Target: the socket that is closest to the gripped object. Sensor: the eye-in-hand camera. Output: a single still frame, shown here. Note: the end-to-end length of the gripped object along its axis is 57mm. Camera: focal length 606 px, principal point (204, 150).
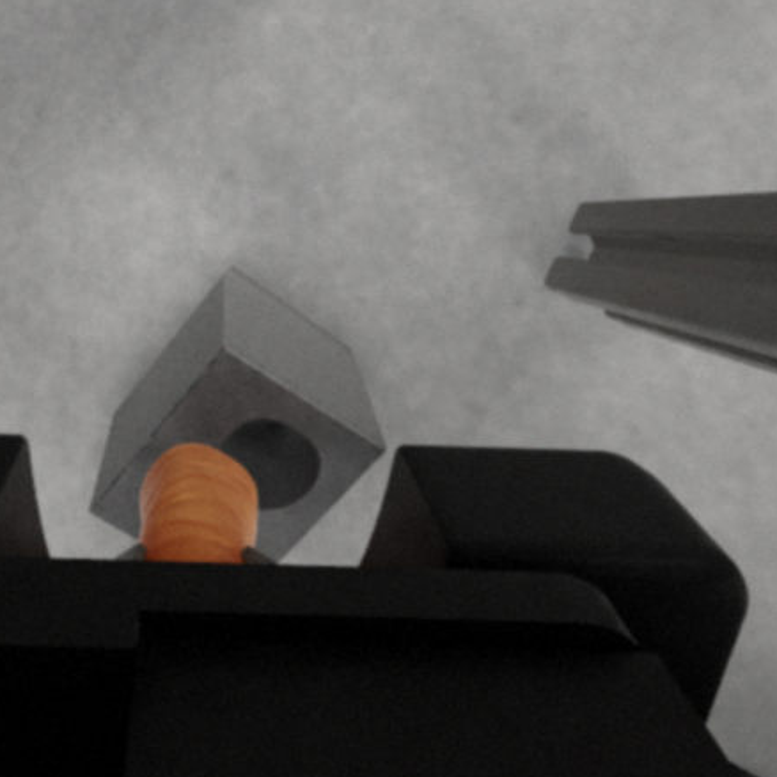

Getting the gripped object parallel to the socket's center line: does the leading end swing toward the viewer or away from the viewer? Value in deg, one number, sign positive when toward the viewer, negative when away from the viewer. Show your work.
Leading end at (196, 493)
20 mm back along its center line: (193, 555)
If it were straight, that would be at (192, 562)
The difference has a component of 6.0 px toward the viewer
At about 3.35 px/mm, that's 6.0 / 3.35 = 1.8 mm
Its back end leans asin(1.8 / 20) = 5° that way, so its leading end points away from the viewer
Answer: 5
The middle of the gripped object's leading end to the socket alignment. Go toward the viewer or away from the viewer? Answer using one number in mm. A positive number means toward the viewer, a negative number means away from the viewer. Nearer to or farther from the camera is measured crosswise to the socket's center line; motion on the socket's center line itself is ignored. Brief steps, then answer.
Leading end at (196, 493), socket at (264, 465)
Gap along the axis ≈ 21.3 mm
Pushed straight in, it lands at (199, 436)
Its miss has a component of 29.4 px toward the viewer
Scale that way ≈ 2.75 px/mm
Offset = 29.4 / 2.75 = 10.7 mm
Answer: -10.7
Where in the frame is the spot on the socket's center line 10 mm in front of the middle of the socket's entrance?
(266, 492)
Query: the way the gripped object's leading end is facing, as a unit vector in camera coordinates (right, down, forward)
[0.02, -0.18, 0.98]
